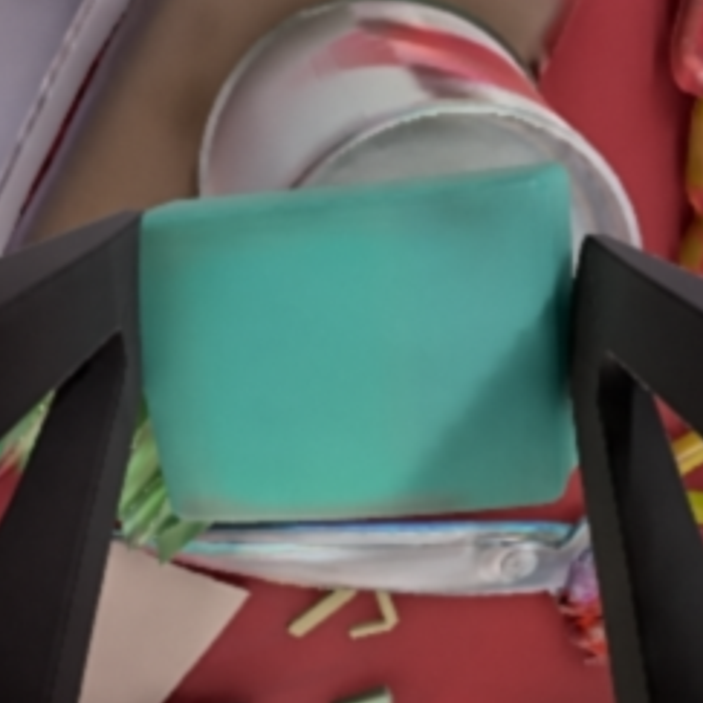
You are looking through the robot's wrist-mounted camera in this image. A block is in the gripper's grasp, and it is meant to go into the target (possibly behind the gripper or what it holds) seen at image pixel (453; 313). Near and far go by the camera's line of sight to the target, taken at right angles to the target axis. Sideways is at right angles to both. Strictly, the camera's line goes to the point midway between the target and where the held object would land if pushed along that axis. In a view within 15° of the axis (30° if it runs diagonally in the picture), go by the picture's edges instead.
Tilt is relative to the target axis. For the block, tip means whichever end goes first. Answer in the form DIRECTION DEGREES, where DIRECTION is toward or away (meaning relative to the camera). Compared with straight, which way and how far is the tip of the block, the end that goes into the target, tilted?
away 5

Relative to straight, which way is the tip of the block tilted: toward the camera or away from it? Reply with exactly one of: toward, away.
away

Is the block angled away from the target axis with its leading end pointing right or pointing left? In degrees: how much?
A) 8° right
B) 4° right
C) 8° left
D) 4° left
A

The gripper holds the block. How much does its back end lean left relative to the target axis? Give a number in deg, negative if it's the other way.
8

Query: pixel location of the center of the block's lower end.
[378, 347]

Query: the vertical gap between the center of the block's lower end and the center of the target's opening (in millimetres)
7 mm

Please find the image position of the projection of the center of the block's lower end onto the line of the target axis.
[468, 335]

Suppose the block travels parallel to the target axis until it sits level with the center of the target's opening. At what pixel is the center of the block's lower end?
[368, 323]

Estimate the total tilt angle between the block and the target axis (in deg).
9°
